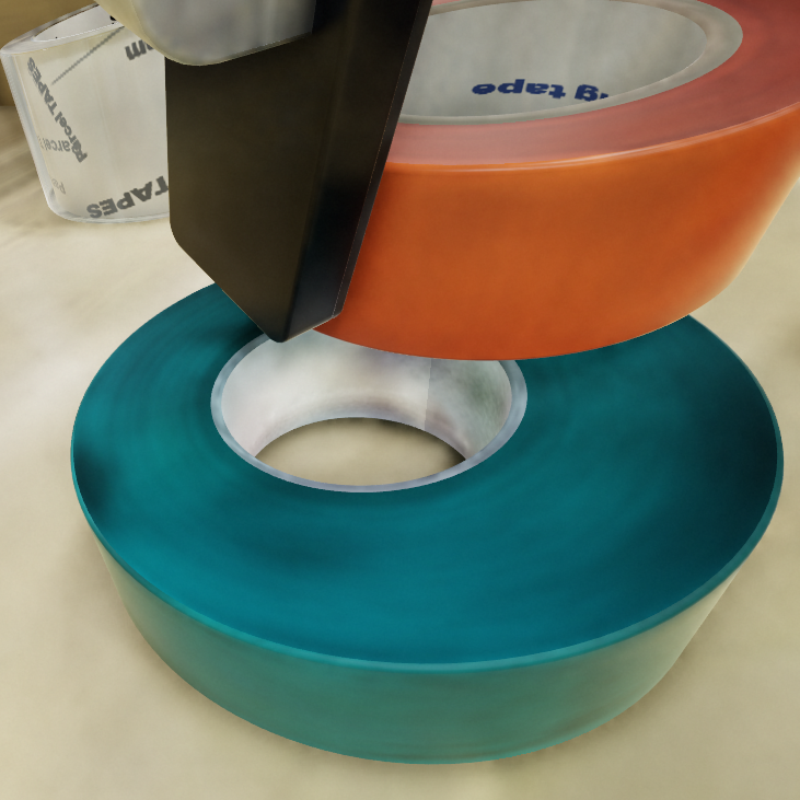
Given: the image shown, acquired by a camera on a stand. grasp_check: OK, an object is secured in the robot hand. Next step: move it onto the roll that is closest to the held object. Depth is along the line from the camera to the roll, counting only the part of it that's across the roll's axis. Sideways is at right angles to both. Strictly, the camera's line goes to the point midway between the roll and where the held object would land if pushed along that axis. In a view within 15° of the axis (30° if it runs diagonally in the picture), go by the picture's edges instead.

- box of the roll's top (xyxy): [67, 241, 783, 664]
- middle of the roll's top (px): (353, 384)
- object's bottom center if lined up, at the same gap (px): (354, 305)
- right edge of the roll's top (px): (774, 390)
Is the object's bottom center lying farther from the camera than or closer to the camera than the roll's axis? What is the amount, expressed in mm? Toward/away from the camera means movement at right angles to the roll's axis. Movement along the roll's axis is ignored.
17.8 mm farther
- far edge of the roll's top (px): (374, 242)
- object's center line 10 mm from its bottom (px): (474, 138)
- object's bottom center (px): (455, 224)
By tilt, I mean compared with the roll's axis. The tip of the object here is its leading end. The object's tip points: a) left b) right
a
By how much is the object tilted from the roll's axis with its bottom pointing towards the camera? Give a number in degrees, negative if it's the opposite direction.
-3.4
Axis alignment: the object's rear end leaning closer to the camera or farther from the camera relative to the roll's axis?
closer
